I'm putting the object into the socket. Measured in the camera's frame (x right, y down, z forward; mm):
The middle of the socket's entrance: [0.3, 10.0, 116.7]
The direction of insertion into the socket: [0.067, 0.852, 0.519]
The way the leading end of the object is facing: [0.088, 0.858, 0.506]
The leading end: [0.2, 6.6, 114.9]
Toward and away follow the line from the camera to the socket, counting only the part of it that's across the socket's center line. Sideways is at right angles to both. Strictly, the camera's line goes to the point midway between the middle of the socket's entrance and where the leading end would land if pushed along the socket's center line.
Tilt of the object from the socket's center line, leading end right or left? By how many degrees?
1° right

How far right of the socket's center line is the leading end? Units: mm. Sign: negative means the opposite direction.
+0.2

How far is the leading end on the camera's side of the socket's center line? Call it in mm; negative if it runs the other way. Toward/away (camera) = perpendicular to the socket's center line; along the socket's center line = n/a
-0.2

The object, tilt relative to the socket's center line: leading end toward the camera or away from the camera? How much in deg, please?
1° toward
